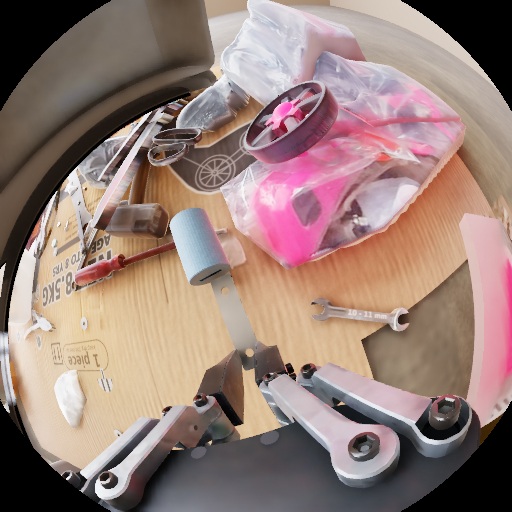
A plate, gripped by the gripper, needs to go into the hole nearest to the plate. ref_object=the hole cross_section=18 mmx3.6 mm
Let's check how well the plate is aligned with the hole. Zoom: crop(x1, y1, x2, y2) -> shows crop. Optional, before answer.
crop(180, 260, 280, 360)
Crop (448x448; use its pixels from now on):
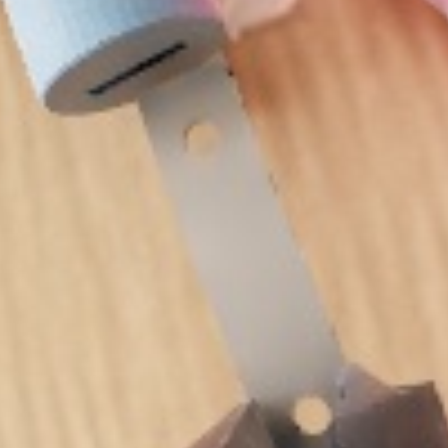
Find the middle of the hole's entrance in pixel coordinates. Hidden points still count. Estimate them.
(136, 69)
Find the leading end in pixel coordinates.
(179, 77)
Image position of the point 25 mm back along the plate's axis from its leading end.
(233, 221)
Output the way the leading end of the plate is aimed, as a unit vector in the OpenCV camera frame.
[-0.38, -0.85, 0.36]
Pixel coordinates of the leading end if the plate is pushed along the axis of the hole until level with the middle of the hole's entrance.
(170, 59)
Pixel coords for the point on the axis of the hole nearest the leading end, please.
(145, 89)
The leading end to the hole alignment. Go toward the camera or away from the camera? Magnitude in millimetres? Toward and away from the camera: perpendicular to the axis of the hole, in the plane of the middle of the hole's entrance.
Can't tell exactly from this view: probably between 10.0 mm toward and 0.0 mm. A closer look or another angle would help.
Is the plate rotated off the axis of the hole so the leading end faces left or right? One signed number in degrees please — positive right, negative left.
4
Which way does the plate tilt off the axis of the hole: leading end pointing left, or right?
Right
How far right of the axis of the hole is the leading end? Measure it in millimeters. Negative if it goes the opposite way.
5.8
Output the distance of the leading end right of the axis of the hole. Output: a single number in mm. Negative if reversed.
5.8
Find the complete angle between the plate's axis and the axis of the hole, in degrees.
5
